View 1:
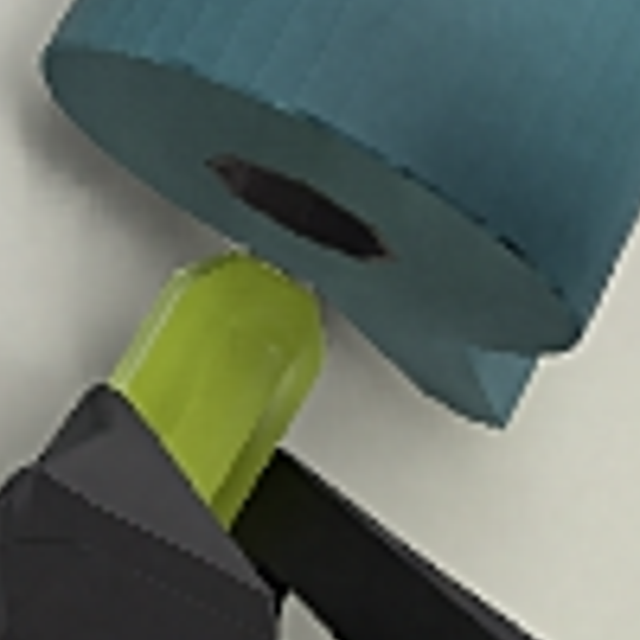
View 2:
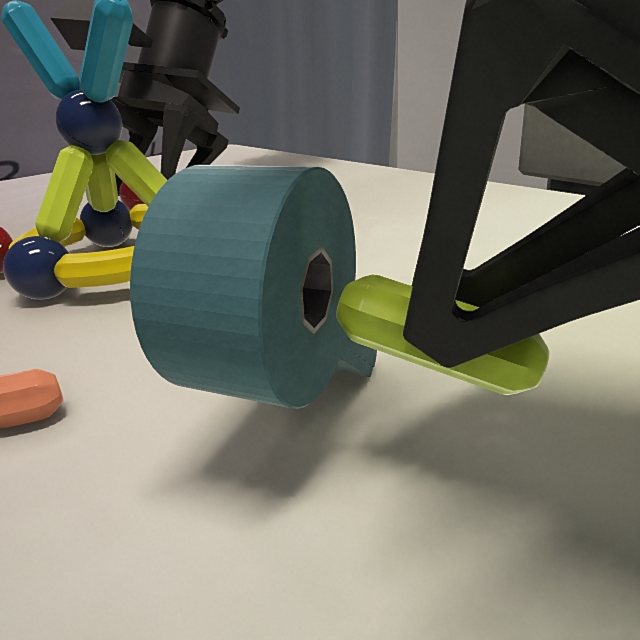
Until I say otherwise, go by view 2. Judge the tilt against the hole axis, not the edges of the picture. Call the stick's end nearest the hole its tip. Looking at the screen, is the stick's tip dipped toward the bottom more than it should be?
No
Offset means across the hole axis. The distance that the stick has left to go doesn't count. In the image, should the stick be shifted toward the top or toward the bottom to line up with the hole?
Toward the top
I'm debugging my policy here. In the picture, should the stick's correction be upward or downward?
Upward
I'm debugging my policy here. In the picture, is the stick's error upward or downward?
Downward
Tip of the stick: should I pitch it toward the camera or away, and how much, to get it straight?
Away, 8°
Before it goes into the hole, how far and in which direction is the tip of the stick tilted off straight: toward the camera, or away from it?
8° toward the camera
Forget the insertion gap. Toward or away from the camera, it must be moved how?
Toward the camera
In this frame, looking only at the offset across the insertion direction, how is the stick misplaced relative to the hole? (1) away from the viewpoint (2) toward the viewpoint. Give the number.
1
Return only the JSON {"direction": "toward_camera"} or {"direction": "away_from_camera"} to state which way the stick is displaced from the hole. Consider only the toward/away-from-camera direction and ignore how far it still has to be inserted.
{"direction": "away_from_camera"}
